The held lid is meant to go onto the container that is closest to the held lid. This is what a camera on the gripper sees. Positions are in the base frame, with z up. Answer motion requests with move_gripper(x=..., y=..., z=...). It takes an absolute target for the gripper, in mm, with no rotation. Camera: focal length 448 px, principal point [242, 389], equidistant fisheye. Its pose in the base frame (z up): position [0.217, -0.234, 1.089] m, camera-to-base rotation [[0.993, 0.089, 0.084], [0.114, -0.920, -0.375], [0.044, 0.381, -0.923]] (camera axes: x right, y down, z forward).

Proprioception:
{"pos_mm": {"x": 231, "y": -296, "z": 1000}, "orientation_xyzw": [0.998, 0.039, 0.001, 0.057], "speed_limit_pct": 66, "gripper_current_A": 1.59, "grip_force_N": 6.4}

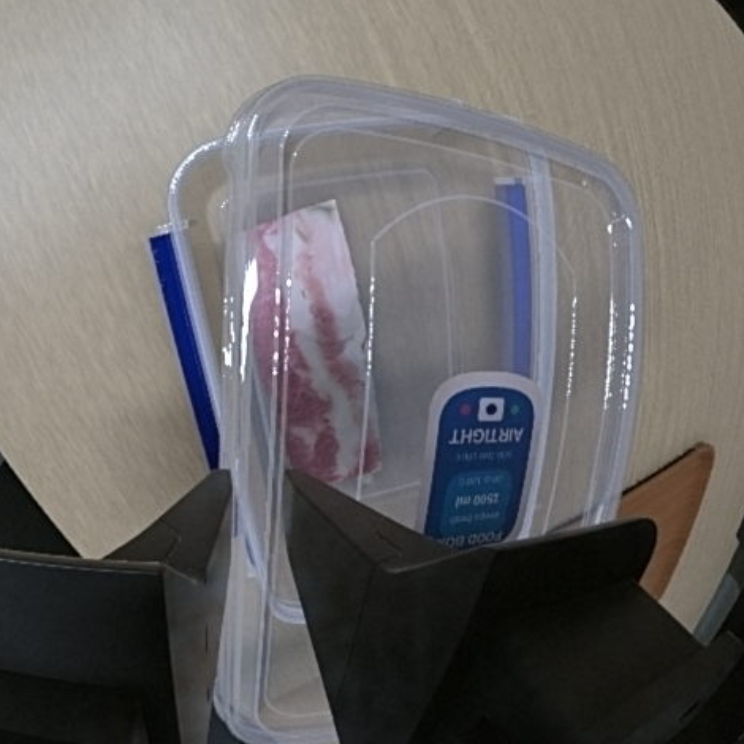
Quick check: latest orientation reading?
[0.998, 0.039, 0.001, 0.057]
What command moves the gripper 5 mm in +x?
move_gripper(x=236, y=-296, z=1000)
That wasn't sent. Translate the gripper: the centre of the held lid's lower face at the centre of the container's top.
move_gripper(x=229, y=-297, z=970)
